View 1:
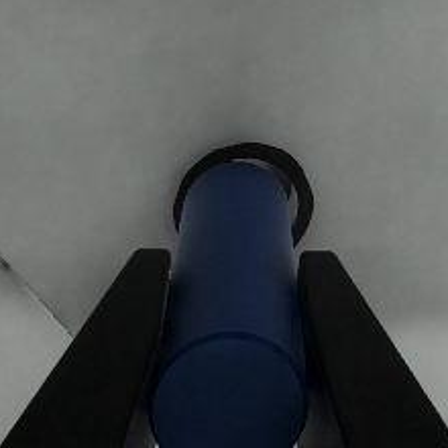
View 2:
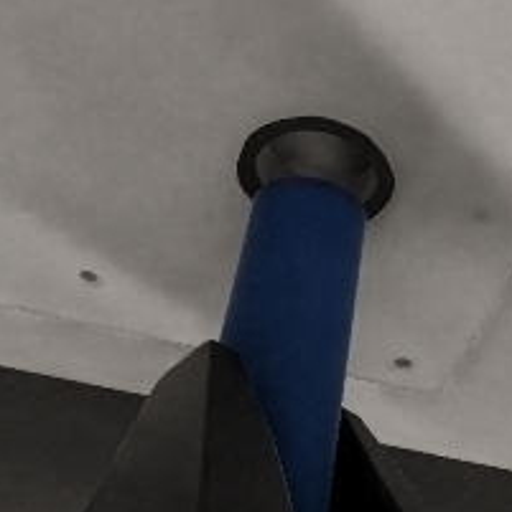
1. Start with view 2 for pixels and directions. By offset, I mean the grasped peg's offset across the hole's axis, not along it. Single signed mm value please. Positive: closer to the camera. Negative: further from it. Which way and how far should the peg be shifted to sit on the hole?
2.3
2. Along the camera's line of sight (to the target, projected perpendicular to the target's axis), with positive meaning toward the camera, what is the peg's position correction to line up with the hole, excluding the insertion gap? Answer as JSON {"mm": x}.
{"mm": 2.3}
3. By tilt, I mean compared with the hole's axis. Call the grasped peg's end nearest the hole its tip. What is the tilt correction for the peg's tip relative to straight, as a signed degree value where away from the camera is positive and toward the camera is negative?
+6°
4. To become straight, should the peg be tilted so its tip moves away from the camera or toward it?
It should be tilted so its tip moves away from the camera.
